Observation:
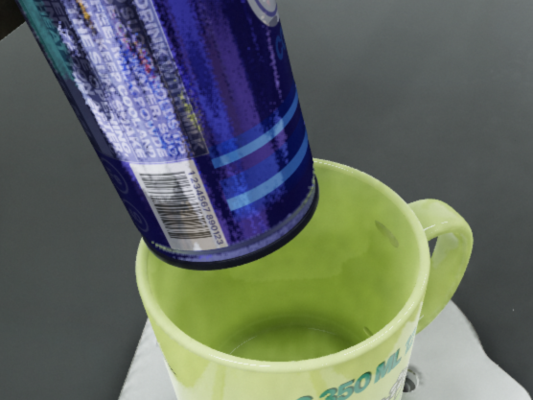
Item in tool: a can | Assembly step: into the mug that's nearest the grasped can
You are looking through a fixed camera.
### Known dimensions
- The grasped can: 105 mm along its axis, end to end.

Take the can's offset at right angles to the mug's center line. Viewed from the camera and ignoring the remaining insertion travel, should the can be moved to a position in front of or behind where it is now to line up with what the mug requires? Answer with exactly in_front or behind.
in_front

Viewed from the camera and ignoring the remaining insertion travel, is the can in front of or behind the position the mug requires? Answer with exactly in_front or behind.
behind

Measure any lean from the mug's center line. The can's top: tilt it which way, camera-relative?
Toward the camera.

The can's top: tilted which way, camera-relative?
Away from the camera.

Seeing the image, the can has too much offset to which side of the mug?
The left

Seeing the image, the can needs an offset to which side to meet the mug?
The right

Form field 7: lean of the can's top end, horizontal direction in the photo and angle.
Left, 10°

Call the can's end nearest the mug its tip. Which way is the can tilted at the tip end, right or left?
Right
